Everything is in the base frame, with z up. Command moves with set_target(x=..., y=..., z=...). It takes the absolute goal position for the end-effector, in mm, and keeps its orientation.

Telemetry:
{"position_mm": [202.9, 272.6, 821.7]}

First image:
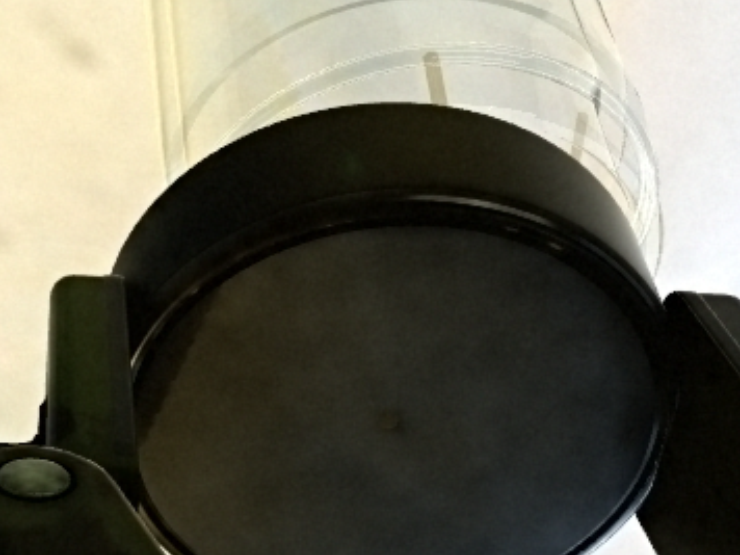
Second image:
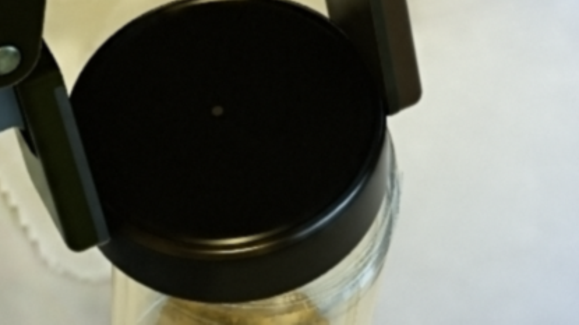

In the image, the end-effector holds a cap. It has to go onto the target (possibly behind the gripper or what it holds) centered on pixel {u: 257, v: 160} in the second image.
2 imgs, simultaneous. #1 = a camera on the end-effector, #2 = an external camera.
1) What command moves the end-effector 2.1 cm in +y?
set_target(x=202.9, y=293.6, z=821.7)
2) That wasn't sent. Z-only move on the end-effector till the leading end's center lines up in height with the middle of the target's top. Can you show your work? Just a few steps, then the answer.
Now at [202.9, 272.6, 821.7]
Move by [0.0, 0.0, -4.7]
x: 202.9 + 0.0 = 202.9
y: 272.6 + 0.0 = 272.6
z: 821.7 - 4.7 = 817.0
So: set_target(x=202.9, y=272.6, z=817.0)
